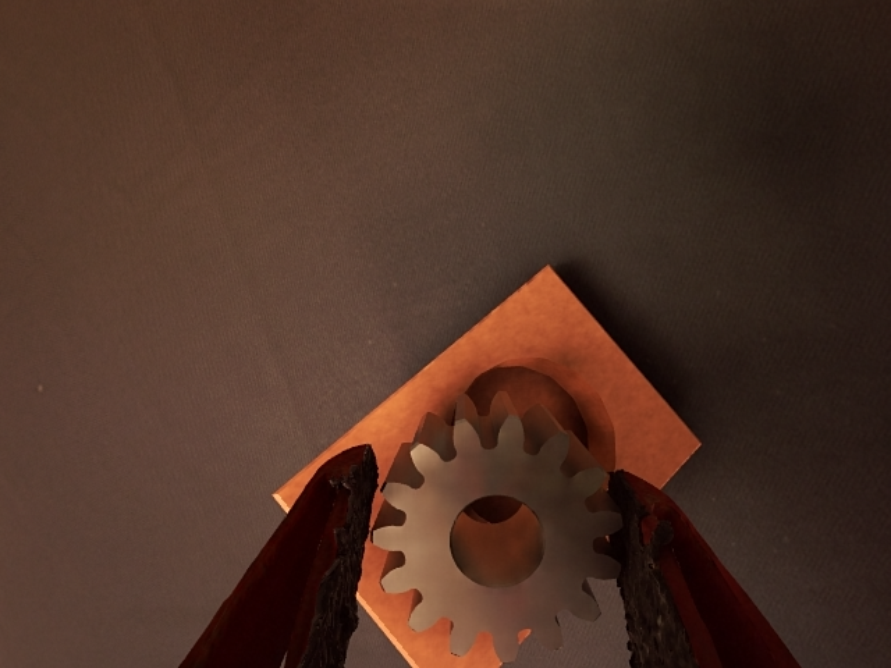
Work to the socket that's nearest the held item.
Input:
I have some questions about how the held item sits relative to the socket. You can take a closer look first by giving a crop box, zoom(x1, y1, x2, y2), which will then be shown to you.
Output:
zoom(230, 148, 750, 668)
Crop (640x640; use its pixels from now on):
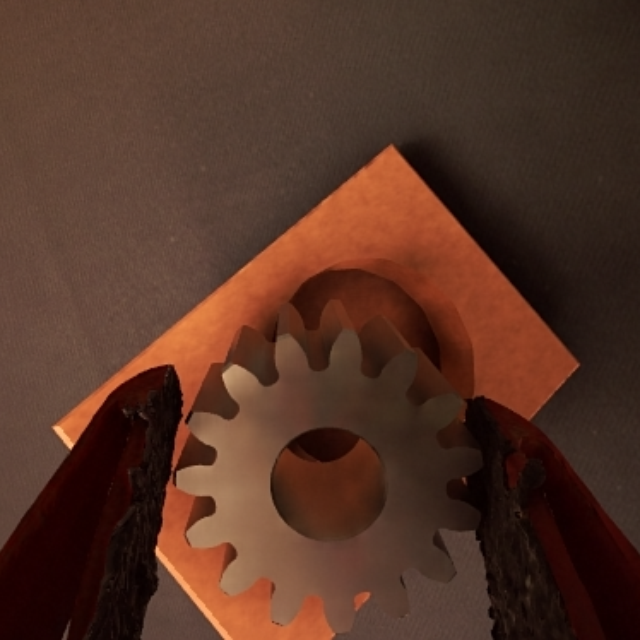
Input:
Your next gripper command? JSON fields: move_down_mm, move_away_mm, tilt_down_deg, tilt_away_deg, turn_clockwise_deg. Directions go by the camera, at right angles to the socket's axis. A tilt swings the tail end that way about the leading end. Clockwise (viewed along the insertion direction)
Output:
{"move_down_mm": -11.0, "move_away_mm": 13.4, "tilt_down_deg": -17, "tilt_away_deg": 11, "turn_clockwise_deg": 0}
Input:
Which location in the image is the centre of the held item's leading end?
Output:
x=319, y=419
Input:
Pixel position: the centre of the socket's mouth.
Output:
x=374, y=365
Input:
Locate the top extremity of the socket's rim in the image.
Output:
x=384, y=258
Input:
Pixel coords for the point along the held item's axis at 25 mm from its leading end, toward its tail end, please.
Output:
x=329, y=484
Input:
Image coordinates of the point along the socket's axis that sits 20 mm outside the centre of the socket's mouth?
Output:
x=416, y=365
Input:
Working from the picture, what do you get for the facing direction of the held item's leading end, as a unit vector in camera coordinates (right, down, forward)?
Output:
[0.04, -0.06, 1.00]
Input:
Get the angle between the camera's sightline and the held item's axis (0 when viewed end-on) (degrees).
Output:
20°
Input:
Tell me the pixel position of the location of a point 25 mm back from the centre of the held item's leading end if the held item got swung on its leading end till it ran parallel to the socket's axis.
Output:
x=369, y=434
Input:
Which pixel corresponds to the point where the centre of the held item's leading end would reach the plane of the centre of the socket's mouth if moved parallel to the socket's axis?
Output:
x=303, y=413
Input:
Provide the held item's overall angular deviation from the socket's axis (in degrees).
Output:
20°
